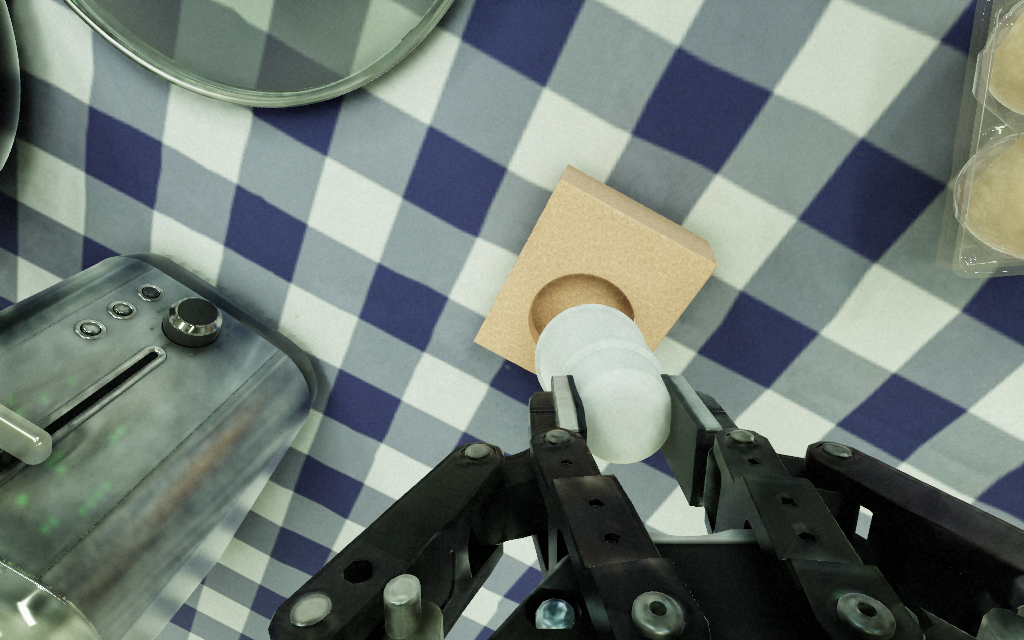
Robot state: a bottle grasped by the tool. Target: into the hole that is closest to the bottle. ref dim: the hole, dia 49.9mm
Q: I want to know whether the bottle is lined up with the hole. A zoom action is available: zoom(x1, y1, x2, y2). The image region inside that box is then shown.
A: zoom(370, 150, 830, 610)
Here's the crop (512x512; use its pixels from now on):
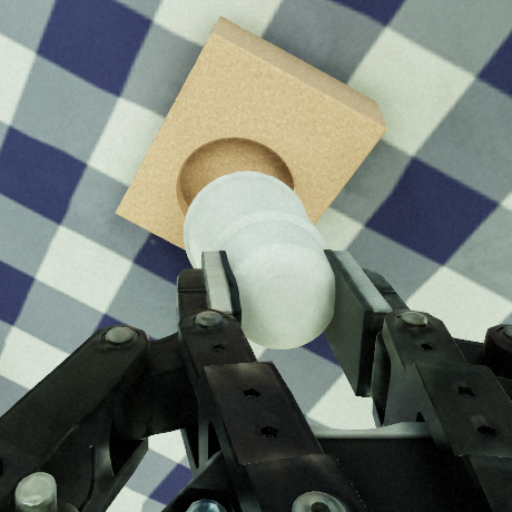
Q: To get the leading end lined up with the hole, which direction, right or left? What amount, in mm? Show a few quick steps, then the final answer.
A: Leading end at [245, 232], hole at [234, 192]
Gap along the axis ≈ 37.3 mm
Pushed straight in, it lands at [250, 187]
Its miss has a component of 15.2 px right
Scale that way ≈ 2.4 px/mm
Offset = 15.2 / 2.4 = 6.3 mm
Answer: 6.3 mm left
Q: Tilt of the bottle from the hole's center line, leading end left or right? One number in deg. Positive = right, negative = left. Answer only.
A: -9
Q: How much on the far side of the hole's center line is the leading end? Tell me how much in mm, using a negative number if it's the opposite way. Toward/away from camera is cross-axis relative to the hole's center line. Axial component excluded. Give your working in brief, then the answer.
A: Leading end at [245, 232], hole at [234, 192]
Gap along the axis ≈ 37.3 mm
Pushed straight in, it lands at [250, 187]
Its miss has a component of 7.1 px to the near side
Scale that way ≈ 2.13 px/mm
Offset = 7.1 / 2.13 = 3.3 mm
Answer: -3.3
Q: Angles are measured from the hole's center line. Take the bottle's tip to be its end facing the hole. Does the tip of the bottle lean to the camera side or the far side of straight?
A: It leans to the far side, by 17°.
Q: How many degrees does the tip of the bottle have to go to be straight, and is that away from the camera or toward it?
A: 17°, toward the camera
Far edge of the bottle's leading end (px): [239, 291]
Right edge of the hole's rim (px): [294, 200]
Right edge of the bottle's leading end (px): [306, 239]
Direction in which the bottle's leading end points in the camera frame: [0.00, -0.17, 0.99]
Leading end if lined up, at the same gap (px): [226, 237]
